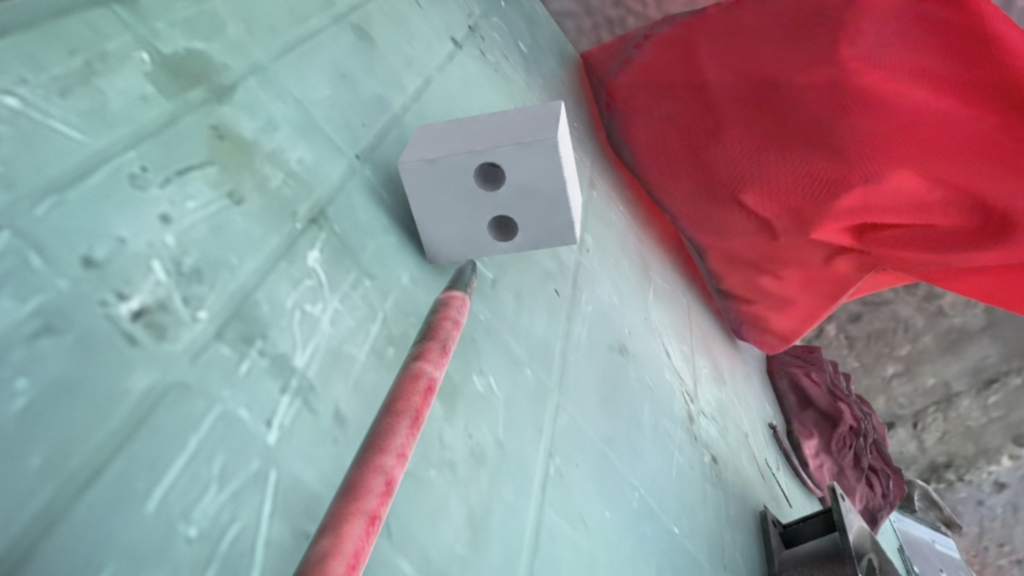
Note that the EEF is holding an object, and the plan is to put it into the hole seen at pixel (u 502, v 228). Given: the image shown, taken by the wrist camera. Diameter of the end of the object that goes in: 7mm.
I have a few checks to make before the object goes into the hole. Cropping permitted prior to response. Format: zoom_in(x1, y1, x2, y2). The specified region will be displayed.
zoom_in(390, 120, 610, 340)
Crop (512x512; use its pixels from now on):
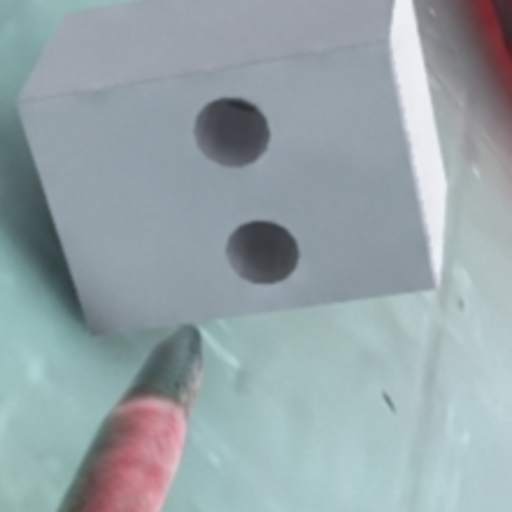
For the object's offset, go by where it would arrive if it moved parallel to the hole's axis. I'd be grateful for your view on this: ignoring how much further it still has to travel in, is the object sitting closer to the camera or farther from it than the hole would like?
closer
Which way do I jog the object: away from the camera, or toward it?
away
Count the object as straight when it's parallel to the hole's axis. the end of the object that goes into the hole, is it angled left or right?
right
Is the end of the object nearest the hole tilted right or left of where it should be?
right
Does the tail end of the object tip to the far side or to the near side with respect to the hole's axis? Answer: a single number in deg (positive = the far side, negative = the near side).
-6
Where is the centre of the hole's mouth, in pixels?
[262, 252]
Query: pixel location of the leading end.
[188, 336]
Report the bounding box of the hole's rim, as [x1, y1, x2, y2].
[225, 220, 299, 284]
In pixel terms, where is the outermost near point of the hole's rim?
[271, 221]
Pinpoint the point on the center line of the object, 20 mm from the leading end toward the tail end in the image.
[147, 423]
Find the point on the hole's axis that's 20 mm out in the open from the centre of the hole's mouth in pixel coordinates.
[242, 337]
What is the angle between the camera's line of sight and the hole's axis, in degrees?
30
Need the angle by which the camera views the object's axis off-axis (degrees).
28
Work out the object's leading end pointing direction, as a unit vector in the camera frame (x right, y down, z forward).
[0.15, -0.45, 0.88]
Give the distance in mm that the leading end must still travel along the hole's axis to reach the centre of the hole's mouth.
32 mm
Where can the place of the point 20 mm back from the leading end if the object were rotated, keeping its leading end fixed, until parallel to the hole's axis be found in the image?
[157, 443]
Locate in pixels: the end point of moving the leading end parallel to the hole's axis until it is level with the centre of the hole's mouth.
[227, 198]
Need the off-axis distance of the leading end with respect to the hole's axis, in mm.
9
